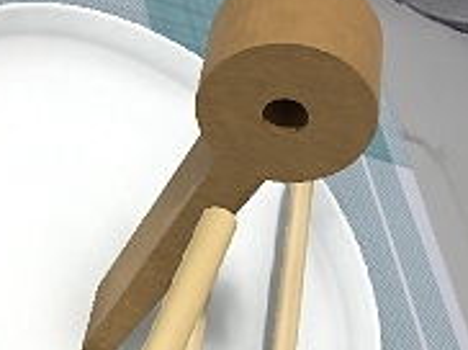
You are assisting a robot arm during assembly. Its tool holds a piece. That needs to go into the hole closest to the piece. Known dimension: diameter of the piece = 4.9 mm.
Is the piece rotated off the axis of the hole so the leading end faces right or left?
Right
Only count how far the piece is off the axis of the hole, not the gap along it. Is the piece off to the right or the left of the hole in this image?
The left
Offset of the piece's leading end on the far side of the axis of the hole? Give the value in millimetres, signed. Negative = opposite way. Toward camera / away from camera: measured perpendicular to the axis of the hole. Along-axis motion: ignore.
-3.1
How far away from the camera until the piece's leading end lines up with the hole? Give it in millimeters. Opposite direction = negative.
3.1
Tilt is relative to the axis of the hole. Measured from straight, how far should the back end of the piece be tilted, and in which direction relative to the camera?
13°, toward the camera
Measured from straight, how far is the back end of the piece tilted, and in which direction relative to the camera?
13°, away from the camera
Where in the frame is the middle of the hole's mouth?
(285, 116)
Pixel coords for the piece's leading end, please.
(221, 216)
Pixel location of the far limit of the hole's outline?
(281, 134)
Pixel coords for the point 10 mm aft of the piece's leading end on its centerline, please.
(195, 276)
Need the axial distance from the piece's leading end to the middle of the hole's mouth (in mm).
26.2
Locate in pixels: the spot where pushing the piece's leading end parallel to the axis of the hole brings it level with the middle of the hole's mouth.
(243, 94)
